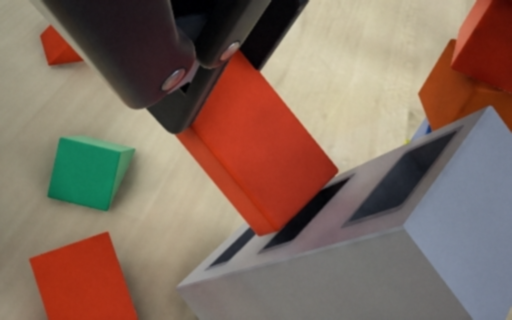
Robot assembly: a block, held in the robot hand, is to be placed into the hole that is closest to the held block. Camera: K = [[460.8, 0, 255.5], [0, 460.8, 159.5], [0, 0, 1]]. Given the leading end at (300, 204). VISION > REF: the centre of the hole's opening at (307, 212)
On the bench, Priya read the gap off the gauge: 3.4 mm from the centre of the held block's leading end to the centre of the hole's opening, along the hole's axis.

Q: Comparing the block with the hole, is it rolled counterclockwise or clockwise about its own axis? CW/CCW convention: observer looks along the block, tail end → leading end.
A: Clockwise
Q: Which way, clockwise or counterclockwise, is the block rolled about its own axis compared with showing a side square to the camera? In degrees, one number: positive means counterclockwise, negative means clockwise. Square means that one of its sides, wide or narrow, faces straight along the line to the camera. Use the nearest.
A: +28
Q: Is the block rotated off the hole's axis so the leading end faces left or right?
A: Right
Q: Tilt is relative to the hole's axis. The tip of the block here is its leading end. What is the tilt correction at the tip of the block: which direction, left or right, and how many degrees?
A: Left, 2°
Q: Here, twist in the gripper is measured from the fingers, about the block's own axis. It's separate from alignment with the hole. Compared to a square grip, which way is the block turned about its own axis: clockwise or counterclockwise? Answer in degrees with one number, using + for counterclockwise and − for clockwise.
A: -7
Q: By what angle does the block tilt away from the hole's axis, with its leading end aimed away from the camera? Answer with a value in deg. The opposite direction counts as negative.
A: -1
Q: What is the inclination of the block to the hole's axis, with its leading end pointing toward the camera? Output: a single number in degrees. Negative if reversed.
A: +1
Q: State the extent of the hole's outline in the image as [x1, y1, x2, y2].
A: [261, 176, 351, 250]
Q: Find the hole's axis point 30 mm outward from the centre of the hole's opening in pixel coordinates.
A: (247, 135)
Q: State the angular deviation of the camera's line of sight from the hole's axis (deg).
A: 78 degrees
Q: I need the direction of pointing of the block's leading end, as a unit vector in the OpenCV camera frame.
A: [0.63, 0.77, 0.04]
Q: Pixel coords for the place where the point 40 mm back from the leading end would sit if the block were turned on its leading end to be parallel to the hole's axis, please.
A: (219, 99)
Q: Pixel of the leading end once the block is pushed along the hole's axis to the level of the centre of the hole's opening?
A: (306, 213)
